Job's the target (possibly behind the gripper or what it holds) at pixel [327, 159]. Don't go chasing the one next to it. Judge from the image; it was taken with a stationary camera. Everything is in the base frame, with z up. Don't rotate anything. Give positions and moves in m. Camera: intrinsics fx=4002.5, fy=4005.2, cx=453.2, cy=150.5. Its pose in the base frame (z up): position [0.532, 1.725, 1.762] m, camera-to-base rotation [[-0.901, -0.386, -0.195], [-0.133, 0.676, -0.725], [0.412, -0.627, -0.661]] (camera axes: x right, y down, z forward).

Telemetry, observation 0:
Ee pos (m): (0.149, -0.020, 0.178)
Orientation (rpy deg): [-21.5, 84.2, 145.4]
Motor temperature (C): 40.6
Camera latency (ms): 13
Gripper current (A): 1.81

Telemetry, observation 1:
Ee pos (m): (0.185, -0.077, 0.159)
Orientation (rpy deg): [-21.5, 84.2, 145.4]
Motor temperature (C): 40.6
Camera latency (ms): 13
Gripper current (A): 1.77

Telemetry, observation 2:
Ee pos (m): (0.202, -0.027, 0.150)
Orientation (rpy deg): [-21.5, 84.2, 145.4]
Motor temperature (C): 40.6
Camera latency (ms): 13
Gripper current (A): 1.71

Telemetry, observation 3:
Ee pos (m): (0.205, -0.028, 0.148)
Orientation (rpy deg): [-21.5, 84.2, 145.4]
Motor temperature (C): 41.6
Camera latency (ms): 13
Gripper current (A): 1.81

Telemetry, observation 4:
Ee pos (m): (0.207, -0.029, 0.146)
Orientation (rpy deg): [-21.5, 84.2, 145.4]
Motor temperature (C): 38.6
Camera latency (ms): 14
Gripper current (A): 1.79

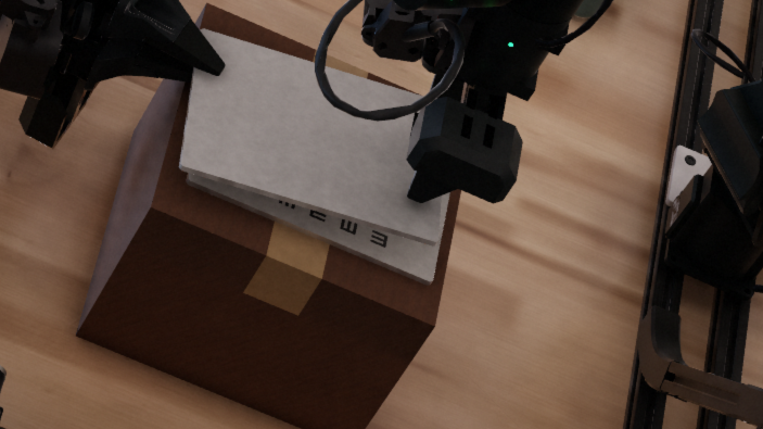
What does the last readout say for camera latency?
14 ms
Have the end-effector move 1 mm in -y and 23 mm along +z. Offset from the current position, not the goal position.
(0.000, -0.001, 0.023)
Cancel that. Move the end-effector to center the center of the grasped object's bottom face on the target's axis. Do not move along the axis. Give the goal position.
(0.192, -0.038, 0.146)
